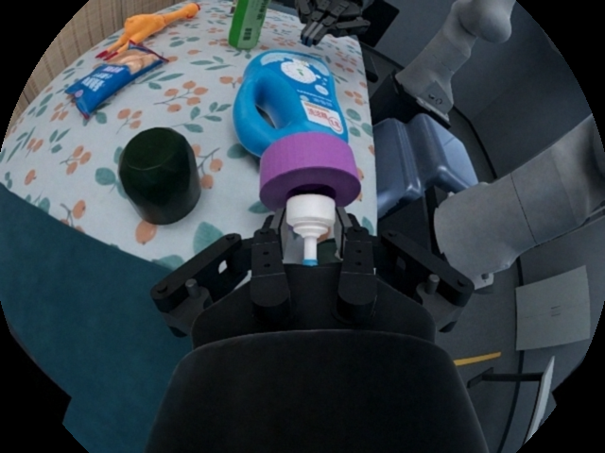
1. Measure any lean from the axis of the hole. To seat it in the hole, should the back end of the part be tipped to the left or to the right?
right
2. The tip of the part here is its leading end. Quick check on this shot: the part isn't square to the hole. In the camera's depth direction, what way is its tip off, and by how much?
Toward the camera, 6°
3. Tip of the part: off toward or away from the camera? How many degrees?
Toward, 6°
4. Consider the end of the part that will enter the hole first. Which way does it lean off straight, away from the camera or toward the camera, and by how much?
Toward the camera, 6°
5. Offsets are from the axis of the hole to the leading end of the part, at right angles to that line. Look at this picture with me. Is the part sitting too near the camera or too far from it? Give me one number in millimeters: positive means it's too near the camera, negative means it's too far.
-3.4 mm
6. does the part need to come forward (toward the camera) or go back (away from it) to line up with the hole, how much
forward, 3.4 mm
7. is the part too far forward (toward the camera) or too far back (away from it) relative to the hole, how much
too far back, 3.4 mm
